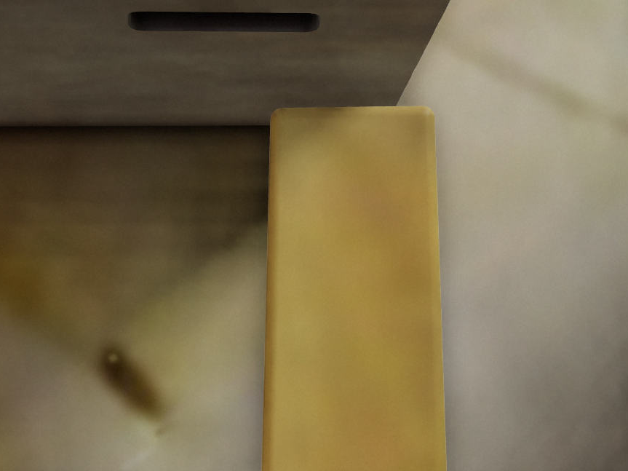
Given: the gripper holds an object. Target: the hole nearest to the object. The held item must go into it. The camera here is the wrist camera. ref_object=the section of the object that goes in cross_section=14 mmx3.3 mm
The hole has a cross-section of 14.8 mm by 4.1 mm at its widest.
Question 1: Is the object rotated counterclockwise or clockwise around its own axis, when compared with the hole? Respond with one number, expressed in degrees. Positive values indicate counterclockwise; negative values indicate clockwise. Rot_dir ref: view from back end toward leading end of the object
3

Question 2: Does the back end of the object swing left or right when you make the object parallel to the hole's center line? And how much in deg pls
Right, 2 degrees

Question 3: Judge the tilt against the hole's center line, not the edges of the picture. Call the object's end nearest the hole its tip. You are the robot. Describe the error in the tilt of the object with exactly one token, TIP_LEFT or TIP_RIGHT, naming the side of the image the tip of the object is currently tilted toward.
TIP_RIGHT

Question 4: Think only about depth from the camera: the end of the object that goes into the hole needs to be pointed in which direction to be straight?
Away from the camera

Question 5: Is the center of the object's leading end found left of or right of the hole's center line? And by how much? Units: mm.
Right, 10.0 mm

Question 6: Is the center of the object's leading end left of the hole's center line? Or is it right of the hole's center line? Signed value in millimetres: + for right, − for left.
10.0

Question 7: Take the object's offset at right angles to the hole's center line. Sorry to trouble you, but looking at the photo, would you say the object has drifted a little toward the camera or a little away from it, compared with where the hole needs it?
away
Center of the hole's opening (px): [224, 22]
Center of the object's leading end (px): [352, 107]
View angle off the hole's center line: 69 degrees
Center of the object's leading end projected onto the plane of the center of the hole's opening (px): [350, 46]
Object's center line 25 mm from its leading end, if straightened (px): [364, 422]
